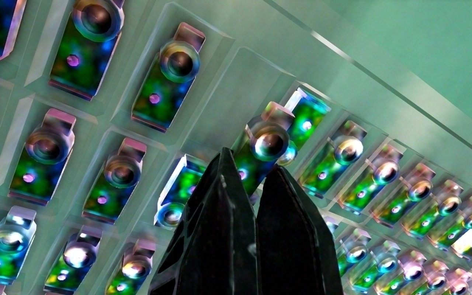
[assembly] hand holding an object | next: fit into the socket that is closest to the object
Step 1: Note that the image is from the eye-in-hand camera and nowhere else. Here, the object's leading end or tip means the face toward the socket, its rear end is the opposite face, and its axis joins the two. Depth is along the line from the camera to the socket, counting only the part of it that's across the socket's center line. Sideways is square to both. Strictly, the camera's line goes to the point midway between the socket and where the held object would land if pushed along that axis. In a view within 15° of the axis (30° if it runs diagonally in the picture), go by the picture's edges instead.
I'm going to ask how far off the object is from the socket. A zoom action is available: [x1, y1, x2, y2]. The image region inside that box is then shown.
[110, 20, 360, 270]
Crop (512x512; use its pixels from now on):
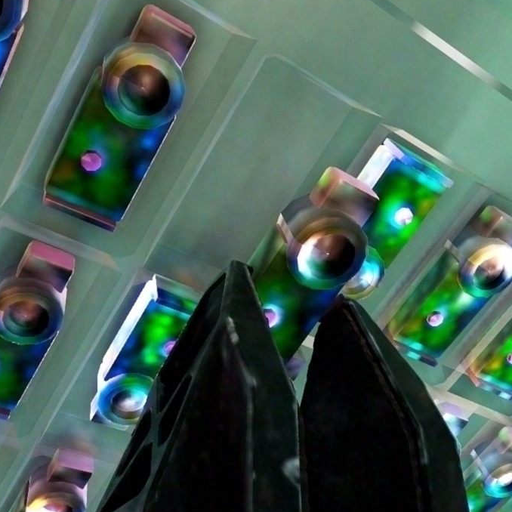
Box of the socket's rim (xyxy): [142, 48, 383, 311]
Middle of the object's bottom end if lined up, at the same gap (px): [272, 222]
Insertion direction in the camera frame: [-0.19, -0.50, 0.84]
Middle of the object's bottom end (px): [290, 261]
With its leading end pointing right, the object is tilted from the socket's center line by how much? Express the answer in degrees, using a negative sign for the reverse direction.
0
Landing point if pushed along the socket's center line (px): [276, 231]
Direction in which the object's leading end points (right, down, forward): [-0.20, -0.50, 0.84]
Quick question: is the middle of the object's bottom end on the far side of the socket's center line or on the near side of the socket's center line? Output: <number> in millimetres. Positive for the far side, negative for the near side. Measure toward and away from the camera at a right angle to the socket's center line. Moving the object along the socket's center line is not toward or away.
7.7
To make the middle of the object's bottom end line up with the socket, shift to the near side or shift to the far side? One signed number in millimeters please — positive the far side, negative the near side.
-7.7
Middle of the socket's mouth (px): [259, 194]
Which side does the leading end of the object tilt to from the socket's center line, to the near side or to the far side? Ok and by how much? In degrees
0°
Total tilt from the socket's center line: 0°
